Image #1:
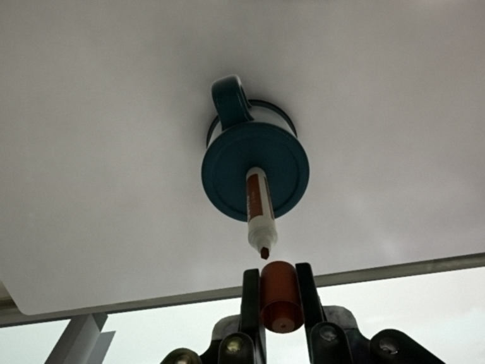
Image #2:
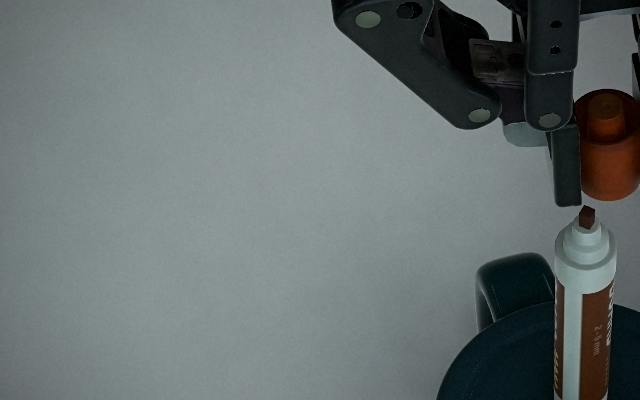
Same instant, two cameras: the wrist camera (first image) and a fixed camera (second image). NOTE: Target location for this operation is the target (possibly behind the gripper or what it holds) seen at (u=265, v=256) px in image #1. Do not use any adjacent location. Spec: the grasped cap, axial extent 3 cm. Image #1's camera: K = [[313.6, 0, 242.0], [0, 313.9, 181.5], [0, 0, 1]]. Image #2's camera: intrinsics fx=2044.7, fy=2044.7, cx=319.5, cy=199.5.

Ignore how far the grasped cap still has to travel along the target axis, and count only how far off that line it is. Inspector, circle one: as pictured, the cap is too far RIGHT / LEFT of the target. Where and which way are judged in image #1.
Right
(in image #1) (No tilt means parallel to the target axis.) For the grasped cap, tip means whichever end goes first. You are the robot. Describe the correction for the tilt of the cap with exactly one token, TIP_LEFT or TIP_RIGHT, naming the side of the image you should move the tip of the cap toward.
TIP_LEFT
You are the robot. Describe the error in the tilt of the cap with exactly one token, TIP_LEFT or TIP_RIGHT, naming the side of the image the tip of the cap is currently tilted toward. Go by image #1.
TIP_RIGHT
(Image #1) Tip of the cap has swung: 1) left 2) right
2
